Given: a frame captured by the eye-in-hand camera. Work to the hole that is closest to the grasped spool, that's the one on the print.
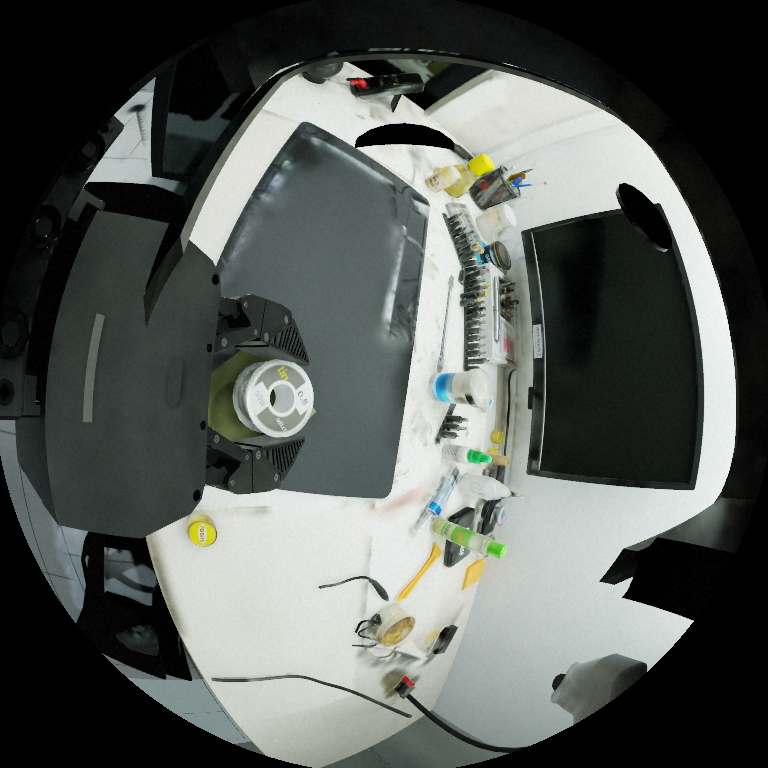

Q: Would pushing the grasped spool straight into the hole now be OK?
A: No. Tilt the grasped spool's tail end 13° left, pivoting on its leading end. Shift the grasped spool 16.6 mm left and 14.6 mm down in the image. Then slide it straight in.
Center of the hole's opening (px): [243, 415]
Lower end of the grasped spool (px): [264, 397]
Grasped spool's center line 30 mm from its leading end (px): [282, 399]
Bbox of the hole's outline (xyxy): [209, 379, 276, 449]
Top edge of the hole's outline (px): [243, 379]
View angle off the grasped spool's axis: 26°
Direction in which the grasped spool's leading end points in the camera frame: [-0.78, -0.01, 0.62]
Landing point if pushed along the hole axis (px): [262, 397]
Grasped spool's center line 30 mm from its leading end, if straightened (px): [273, 398]
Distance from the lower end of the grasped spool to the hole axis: 22.1 mm
